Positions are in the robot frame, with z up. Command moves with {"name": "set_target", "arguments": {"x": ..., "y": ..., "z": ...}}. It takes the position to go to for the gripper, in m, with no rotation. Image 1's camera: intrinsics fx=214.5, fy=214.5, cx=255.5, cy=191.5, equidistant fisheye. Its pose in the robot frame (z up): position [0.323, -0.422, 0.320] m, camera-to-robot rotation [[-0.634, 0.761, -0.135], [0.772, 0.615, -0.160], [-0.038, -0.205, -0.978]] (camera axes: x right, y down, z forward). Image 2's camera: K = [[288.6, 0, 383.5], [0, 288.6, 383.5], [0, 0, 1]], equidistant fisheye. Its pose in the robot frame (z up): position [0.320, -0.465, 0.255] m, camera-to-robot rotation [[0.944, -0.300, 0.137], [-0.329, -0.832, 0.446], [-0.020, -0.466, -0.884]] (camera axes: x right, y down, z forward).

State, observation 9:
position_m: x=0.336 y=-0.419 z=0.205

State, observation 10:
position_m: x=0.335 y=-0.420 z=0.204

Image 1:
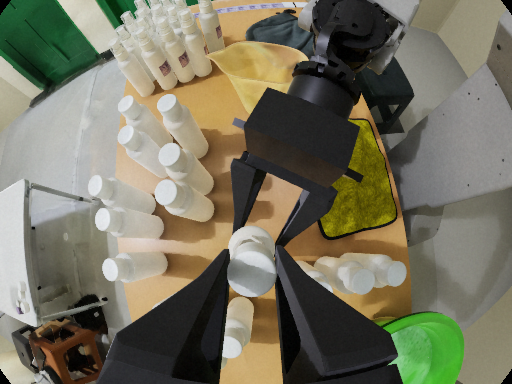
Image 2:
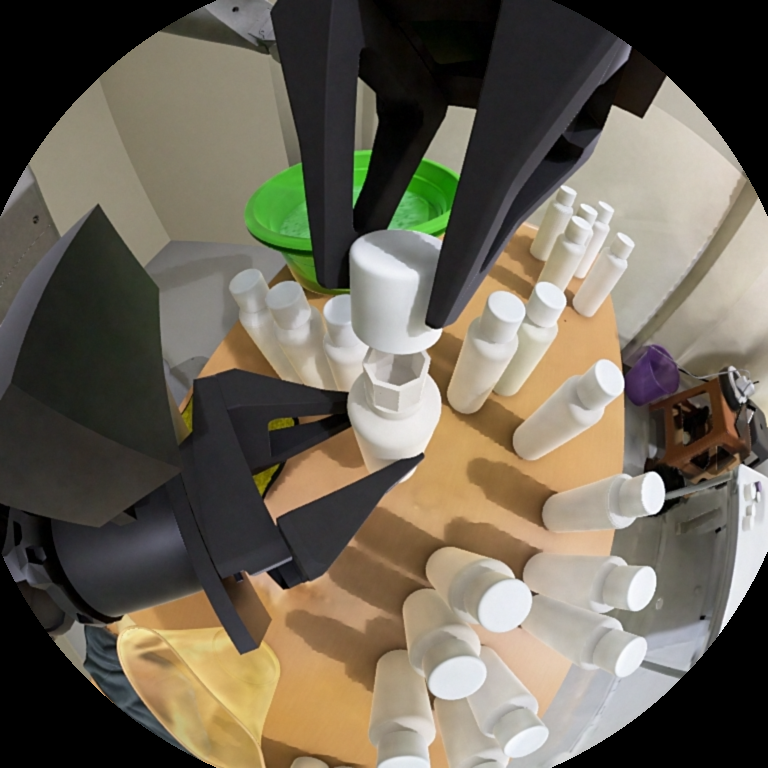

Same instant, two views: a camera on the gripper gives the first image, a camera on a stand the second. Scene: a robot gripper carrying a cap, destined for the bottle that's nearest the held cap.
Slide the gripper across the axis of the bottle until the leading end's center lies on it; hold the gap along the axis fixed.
{"name": "set_target", "arguments": {"x": 0.333, "y": -0.426, "z": 0.204}}

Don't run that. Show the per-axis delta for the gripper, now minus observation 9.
x=-0.001 y=-0.001 z=-0.001
